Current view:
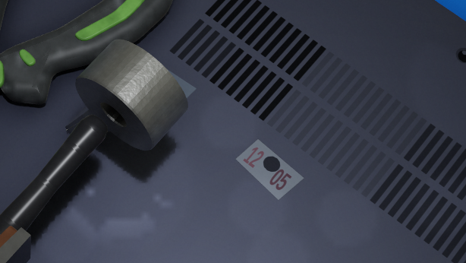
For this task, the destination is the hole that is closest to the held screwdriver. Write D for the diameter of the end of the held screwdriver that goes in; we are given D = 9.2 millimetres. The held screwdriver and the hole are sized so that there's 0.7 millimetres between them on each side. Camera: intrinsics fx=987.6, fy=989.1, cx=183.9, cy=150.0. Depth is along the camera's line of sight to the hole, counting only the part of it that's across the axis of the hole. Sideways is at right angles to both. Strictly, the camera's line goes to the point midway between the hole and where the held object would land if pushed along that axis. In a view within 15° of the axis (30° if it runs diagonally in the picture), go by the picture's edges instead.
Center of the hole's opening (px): (113, 114)
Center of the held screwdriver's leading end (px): (101, 119)
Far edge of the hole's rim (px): (109, 118)
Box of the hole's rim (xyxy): [100, 102, 126, 127]
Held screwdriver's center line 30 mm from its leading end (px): (38, 192)
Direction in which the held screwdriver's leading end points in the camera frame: [0.62, -0.75, 0.23]
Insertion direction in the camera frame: [0.63, -0.71, 0.32]
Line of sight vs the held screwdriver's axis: 78°
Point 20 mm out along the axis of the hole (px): (70, 160)
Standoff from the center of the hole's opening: 2.5 mm
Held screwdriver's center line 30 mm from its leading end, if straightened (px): (36, 188)
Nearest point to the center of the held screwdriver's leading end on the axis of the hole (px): (108, 120)
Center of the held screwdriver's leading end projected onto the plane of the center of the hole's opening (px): (106, 113)

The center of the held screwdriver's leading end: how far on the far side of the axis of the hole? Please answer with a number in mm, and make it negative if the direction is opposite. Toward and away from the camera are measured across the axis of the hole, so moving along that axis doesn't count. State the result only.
+3.8

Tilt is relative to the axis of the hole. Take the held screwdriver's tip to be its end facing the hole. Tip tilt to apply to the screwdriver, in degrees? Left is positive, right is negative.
-3°

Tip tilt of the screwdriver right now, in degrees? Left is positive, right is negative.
+3°

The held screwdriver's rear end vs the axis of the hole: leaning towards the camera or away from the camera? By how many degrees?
Away, 5°

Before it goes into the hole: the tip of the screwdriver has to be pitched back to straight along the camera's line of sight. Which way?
Away from the lens

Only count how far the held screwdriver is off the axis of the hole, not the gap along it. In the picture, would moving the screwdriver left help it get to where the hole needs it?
No

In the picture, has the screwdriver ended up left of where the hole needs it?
Yes
